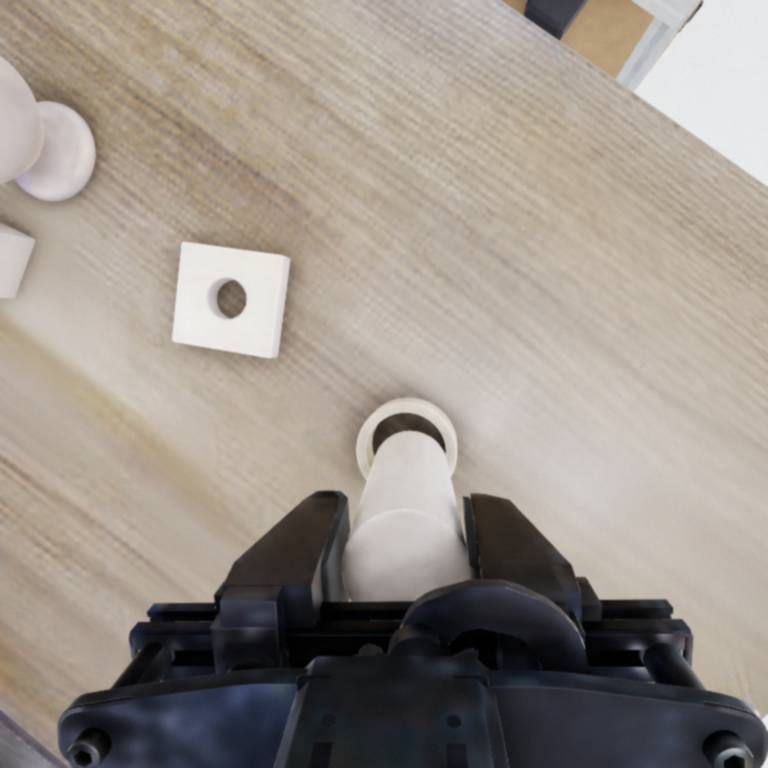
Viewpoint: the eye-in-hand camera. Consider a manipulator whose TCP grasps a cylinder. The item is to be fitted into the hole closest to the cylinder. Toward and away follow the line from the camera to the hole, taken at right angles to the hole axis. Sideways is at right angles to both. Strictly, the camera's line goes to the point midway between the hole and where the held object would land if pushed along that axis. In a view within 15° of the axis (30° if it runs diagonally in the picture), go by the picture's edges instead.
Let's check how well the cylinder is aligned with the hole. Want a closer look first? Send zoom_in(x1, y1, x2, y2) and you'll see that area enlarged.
zoom_in(310, 370, 540, 600)
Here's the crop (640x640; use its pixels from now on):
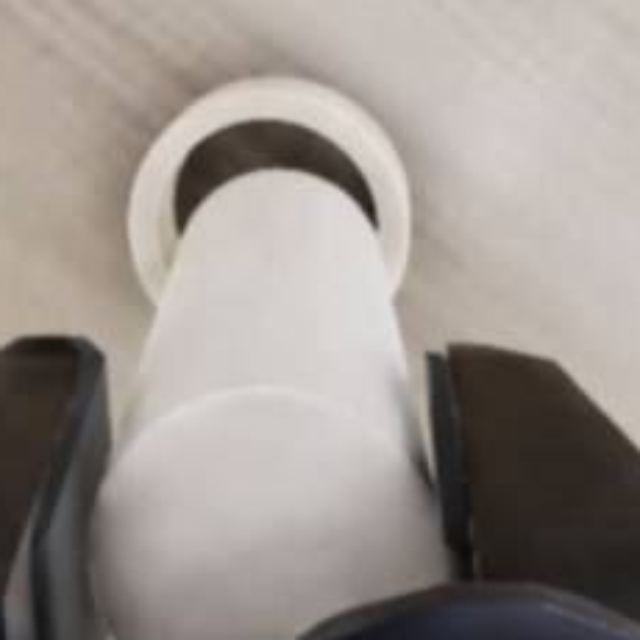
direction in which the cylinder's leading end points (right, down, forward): [0.07, -0.11, 0.99]
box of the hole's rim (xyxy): [155, 118, 380, 339]
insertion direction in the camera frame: [0.14, -0.10, 0.98]
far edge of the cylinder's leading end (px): (244, 362)
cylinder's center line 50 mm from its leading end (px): (271, 392)
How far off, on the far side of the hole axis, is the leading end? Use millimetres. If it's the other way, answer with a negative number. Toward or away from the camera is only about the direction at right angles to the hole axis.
3.8
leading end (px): (279, 269)
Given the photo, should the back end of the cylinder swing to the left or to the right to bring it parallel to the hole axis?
left
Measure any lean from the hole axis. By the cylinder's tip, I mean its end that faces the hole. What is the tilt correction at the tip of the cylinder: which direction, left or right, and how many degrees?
Right, 4.0°
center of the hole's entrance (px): (266, 230)
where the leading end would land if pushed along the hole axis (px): (281, 263)
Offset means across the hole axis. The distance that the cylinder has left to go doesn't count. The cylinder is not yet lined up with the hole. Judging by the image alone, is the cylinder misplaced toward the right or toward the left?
Toward the right
